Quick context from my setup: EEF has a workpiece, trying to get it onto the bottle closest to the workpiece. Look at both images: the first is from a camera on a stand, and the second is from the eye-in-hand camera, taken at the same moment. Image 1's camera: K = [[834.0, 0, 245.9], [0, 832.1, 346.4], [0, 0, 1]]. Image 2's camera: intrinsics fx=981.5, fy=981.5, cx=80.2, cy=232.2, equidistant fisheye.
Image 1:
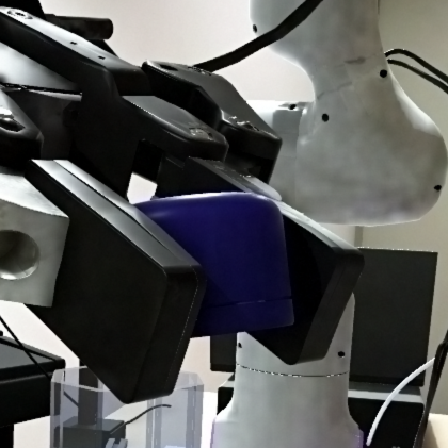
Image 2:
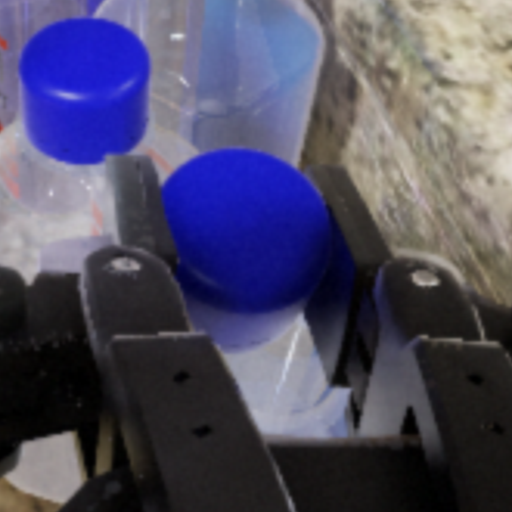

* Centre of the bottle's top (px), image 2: (289, 310)
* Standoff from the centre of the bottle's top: 6.3 mm
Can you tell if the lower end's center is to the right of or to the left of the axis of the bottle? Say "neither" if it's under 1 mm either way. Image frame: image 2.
Left
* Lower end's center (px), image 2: (224, 274)
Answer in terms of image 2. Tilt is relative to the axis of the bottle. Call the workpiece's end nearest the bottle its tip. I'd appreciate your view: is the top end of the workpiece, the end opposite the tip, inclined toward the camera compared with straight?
Yes
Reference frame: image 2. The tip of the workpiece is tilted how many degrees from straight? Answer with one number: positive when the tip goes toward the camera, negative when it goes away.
-10°
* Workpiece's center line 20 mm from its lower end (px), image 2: (246, 219)
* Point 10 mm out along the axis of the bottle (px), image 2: (299, 277)
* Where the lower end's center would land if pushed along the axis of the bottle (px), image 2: (220, 295)
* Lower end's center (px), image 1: (203, 334)
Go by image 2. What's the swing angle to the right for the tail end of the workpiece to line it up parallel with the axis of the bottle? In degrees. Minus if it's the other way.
-6
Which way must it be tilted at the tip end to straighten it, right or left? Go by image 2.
right
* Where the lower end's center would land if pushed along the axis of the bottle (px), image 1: (201, 373)
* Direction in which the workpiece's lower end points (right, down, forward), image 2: [-0.04, 0.46, 0.88]
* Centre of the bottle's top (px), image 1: (128, 376)
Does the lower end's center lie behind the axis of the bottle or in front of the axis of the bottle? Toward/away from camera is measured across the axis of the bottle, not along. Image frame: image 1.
Behind
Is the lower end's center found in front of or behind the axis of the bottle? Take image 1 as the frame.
Behind
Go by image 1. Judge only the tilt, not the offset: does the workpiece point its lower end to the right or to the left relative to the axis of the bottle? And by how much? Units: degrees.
Right, 9 degrees
